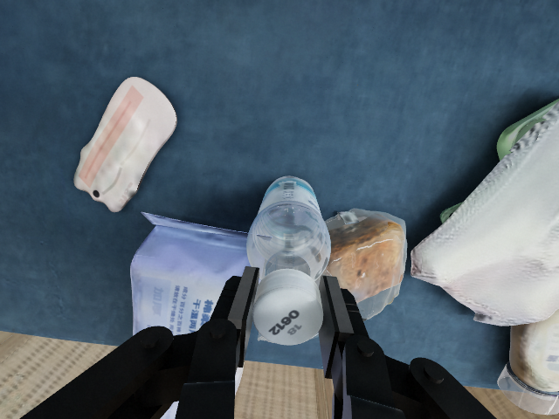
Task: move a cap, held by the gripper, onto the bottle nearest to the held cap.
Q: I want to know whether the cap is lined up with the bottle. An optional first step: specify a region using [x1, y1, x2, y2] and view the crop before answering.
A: [230, 220, 340, 330]
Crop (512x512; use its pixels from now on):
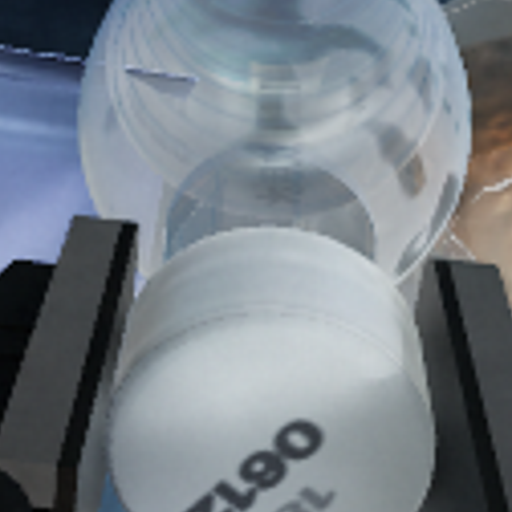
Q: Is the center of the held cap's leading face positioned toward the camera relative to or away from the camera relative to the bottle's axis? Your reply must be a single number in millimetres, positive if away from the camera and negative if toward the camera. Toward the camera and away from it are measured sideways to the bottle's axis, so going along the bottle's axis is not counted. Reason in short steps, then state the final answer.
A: Leading end at (270, 349), bottle at (267, 314)
Gap along the axis ≈ 9.1 mm
Pushed straight on, it lands at (271, 296)
Its miss has a component of 17.7 px toward the camera
Scale that way ≈ 7.63 px/mm
Offset = 17.7 / 7.63 = 2.3 mm
=> -2.3
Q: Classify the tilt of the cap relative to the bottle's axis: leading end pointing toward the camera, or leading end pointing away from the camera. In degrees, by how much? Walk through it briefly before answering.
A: If it were straight, the cap would be seen about 38° from end-on
It's seen about 37° from end-on
Its rear end leans 38 - 37 = 1° toward the camera, so its leading end points away from the camera
=> Away, 1°
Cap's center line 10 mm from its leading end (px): (269, 415)
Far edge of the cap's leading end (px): (267, 468)
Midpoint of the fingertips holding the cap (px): (272, 352)
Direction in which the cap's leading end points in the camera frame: [0.04, -0.32, 0.95]
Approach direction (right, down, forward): [0.05, -0.33, 0.94]
